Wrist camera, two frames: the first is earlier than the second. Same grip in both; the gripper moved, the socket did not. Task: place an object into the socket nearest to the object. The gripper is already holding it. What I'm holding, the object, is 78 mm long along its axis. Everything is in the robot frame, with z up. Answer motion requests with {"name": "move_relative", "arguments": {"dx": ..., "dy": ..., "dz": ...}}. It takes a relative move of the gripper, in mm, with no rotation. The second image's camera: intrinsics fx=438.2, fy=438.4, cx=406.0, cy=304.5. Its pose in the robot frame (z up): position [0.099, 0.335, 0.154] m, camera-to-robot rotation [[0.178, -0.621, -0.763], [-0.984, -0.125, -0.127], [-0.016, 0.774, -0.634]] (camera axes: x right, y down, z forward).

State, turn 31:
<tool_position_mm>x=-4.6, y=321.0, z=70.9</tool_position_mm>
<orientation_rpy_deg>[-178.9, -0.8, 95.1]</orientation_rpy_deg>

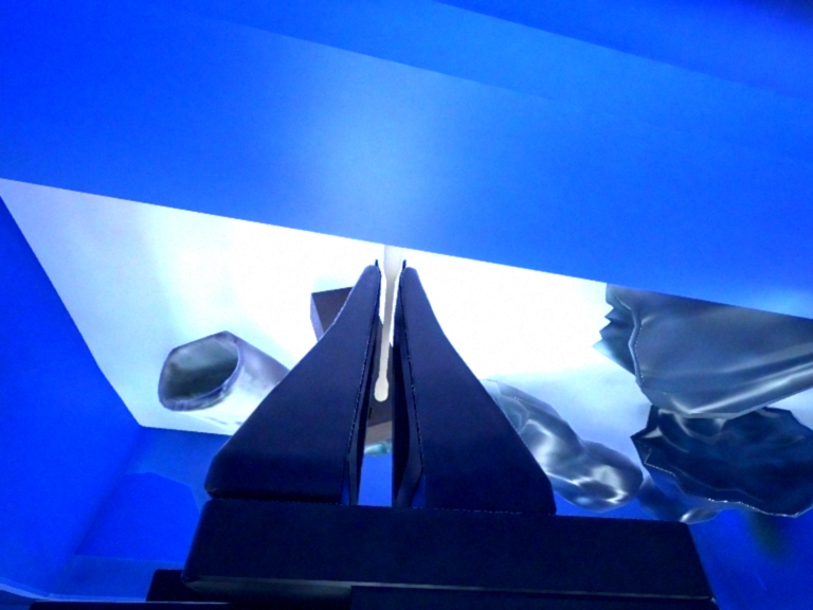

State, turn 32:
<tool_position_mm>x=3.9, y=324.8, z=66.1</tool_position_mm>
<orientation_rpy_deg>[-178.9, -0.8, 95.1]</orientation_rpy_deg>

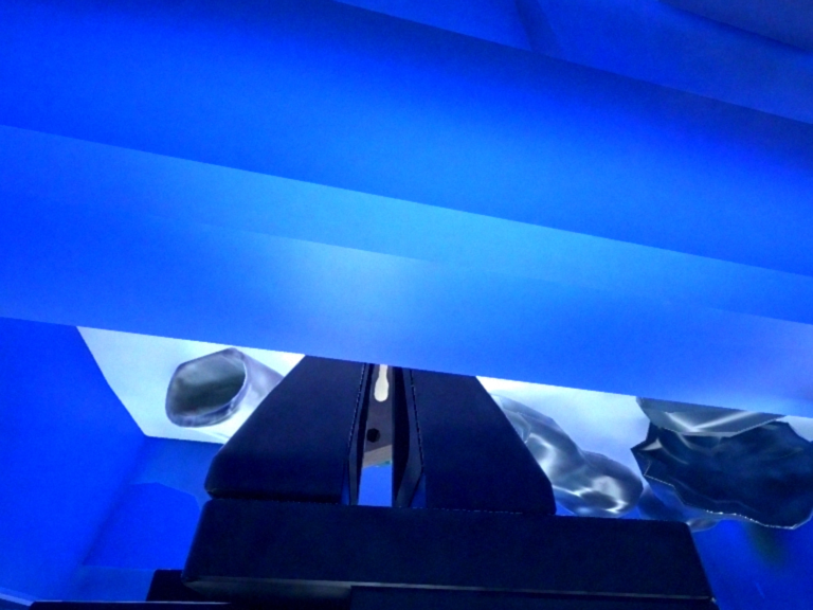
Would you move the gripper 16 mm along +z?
{"name": "move_relative", "arguments": {"dx": 0.0, "dy": 0.0, "dz": 16.0}}

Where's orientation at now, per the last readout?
[-178.9, -0.8, 95.1]
